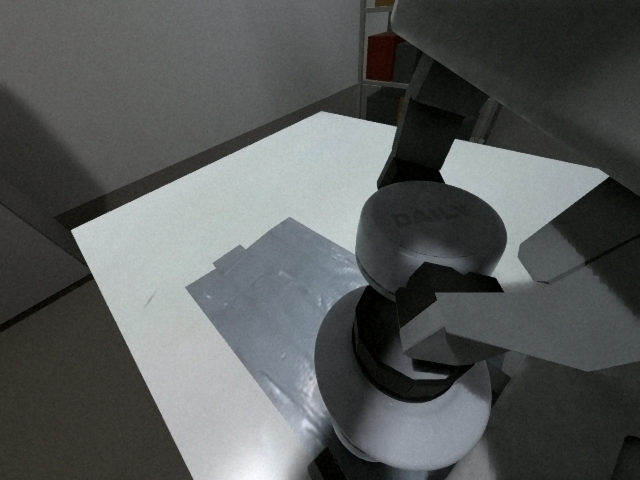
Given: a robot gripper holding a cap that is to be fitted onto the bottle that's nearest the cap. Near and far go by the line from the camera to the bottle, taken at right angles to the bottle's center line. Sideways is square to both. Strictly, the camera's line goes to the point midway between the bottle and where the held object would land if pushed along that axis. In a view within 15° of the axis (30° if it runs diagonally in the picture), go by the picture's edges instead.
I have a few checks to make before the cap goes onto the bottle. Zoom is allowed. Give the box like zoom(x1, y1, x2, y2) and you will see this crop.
zoom(300, 120, 640, 460)
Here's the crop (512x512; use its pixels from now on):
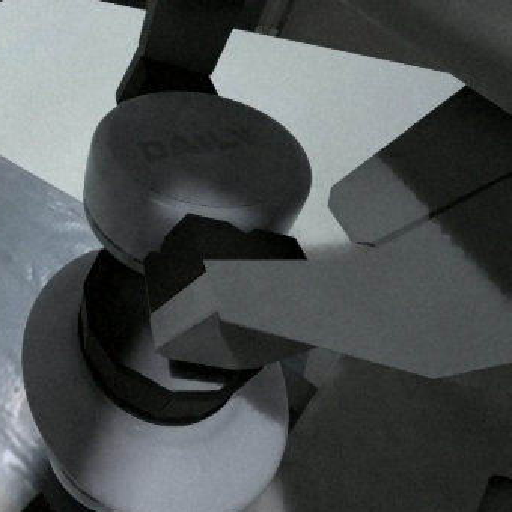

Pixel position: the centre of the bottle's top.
(170, 301)

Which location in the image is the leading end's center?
(173, 205)

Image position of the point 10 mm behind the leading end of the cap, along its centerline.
(184, 173)

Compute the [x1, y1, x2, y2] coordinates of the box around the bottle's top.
[85, 232, 267, 399]

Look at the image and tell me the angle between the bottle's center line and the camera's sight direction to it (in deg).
29

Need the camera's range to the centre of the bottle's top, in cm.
7.7 cm

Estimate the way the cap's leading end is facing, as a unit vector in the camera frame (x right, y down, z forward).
[0.07, 0.70, 0.71]

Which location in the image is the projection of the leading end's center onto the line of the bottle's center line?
(177, 288)

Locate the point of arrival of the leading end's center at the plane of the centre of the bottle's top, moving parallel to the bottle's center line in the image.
(167, 220)

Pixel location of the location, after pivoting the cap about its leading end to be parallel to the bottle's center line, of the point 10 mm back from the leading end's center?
(184, 174)

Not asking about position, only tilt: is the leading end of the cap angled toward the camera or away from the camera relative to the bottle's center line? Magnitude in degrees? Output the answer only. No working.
1 degree toward

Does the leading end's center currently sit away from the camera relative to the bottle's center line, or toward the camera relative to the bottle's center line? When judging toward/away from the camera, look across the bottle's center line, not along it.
Away
